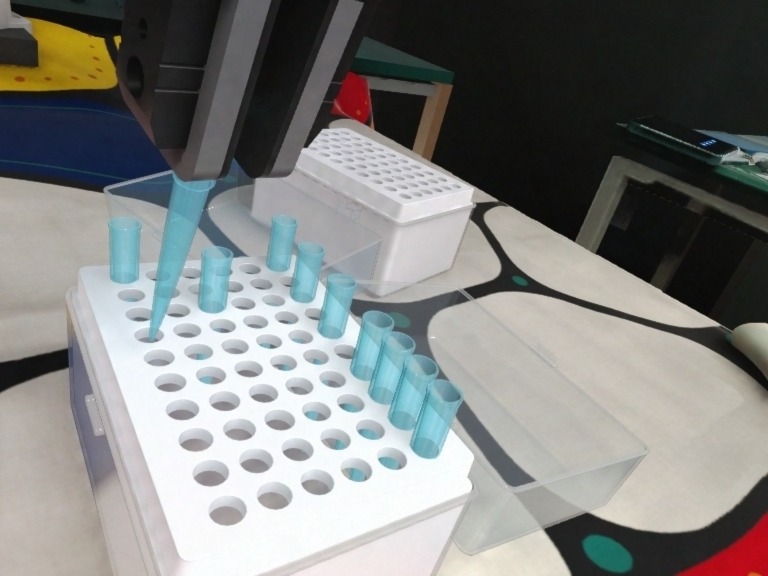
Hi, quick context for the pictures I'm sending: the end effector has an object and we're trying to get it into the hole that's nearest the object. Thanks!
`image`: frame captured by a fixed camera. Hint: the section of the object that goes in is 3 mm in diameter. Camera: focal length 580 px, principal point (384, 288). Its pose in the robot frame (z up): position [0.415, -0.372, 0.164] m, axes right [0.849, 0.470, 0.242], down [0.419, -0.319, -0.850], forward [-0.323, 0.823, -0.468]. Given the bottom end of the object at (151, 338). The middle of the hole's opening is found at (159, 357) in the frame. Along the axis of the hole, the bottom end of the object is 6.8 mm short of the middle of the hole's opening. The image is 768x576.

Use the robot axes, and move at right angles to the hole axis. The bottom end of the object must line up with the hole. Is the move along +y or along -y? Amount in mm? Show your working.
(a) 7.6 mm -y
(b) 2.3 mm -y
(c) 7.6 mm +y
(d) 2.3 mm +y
Move right ≈ 2.2 mm, along [0.70, 0.71, 0.00]
Move farther from the camera ≈ 1.1 mm, along [-0.71, 0.70, 0.00]
y: 2.2 × 0.71 + 1.1 × 0.7 = 2.3 mm
Answer: d
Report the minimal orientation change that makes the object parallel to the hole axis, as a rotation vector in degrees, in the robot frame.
[-5, -15, 0]
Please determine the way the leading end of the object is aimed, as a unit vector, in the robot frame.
[-0.25, 0.09, -0.96]
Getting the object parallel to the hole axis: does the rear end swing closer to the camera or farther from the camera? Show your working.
If it were straight, the object would be seen about 54° from end-on
It's seen about 40° from end-on
Its rear end leans 54 - 40 = 14° closer to the camera, so its leading end points farther from the camera
Answer: farther
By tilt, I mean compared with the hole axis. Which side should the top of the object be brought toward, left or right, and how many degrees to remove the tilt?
Left, 7°
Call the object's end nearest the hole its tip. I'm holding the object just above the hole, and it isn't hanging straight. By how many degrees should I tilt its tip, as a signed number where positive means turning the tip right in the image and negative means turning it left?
7°
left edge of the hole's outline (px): (144, 356)
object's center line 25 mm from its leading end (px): (169, 270)
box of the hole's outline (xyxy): [144, 348, 174, 365]
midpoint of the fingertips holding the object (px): (224, 119)
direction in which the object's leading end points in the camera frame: [-0.41, 0.69, 0.60]
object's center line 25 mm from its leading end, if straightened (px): (157, 254)
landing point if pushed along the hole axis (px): (150, 359)
